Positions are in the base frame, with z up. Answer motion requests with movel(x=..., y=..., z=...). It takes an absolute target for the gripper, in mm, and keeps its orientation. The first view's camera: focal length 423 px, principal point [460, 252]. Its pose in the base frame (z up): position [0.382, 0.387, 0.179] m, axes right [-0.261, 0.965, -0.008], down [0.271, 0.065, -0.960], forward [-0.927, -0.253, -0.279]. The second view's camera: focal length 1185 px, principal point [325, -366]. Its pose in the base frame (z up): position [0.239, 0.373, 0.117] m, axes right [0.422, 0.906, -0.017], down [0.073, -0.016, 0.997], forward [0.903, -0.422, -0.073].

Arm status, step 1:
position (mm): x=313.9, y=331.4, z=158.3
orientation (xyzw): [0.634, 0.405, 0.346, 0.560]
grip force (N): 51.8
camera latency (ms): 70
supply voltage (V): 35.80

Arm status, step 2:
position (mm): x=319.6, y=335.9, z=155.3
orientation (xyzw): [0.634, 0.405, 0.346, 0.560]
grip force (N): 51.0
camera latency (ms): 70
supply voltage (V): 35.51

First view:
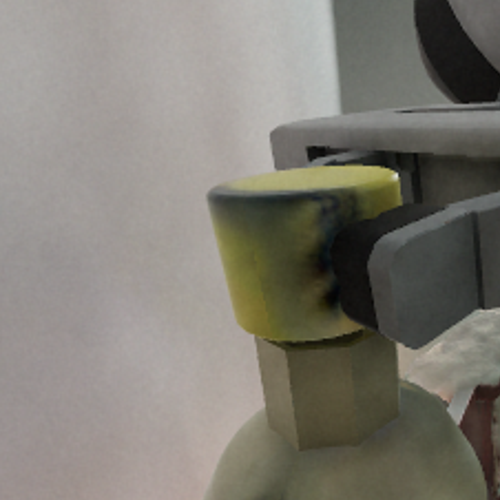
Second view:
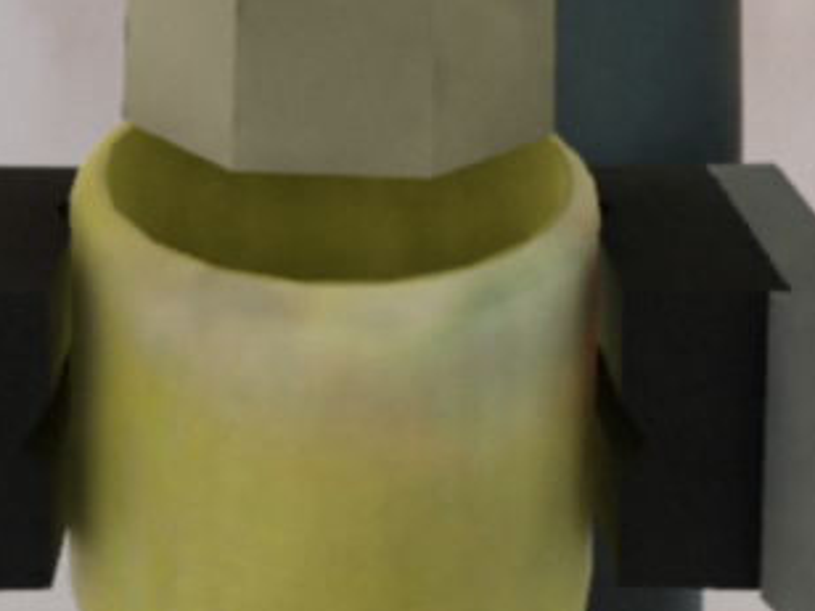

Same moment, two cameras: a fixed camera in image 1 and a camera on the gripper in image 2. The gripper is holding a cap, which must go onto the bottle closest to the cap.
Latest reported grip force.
51.0 N
